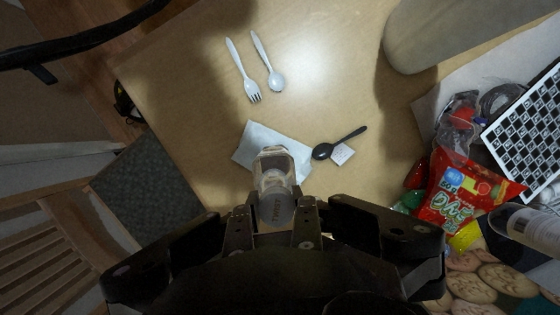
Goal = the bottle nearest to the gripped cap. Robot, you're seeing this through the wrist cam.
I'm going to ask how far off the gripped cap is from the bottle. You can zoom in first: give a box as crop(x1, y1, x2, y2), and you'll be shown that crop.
crop(240, 130, 340, 230)
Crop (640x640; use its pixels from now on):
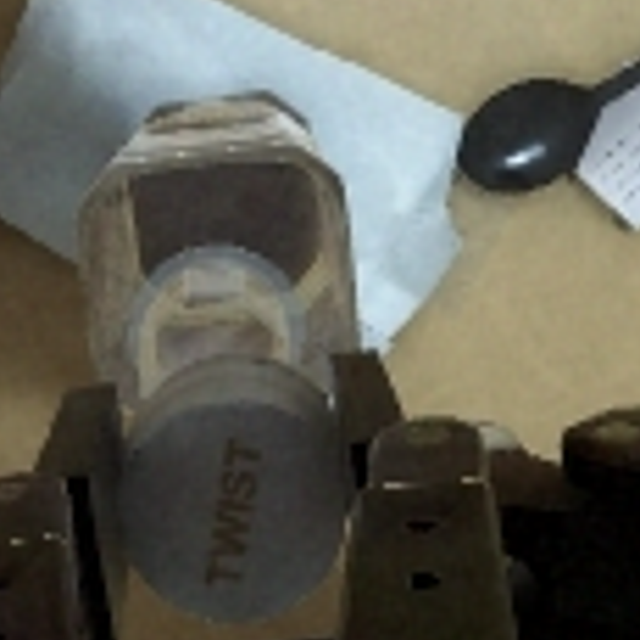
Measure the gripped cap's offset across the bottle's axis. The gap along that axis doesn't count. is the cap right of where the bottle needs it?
yes
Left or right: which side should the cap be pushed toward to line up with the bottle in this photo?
left
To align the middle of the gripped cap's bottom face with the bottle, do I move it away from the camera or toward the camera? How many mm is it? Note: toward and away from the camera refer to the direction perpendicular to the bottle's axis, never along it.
5.5 mm toward
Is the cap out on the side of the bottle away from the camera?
Yes
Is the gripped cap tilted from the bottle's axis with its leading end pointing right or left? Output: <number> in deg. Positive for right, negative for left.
0
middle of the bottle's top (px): (213, 366)
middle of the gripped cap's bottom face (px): (236, 461)
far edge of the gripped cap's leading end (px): (232, 570)
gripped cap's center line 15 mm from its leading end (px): (235, 497)
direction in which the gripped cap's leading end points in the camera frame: [-0.01, -0.07, 1.00]
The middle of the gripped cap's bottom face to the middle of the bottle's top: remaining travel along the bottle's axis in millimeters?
Unclear from this far: probably 17 to 38 mm. A closer look would settle it.
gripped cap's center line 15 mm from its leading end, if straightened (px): (236, 505)
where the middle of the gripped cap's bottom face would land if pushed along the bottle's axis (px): (235, 399)
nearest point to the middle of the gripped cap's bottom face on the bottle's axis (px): (209, 424)
